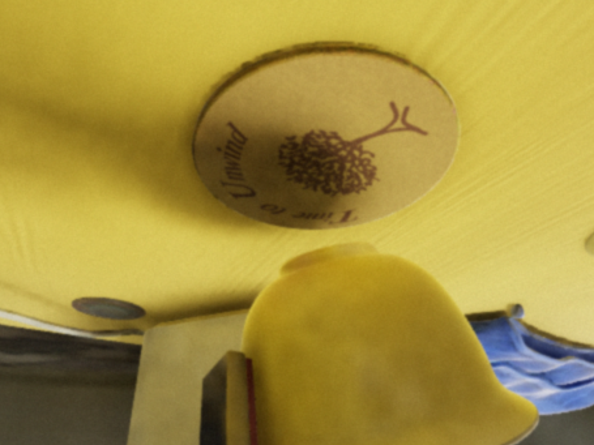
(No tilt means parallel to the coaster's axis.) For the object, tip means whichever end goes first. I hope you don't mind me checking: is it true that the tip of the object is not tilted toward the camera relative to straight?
No

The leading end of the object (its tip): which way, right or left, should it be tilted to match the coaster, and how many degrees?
Right, 11°

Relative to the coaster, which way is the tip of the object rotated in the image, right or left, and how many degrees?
Left, 11 degrees

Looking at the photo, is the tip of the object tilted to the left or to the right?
To the left.

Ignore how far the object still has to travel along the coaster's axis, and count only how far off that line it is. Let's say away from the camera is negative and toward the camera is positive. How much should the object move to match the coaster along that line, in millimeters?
+3.9 mm
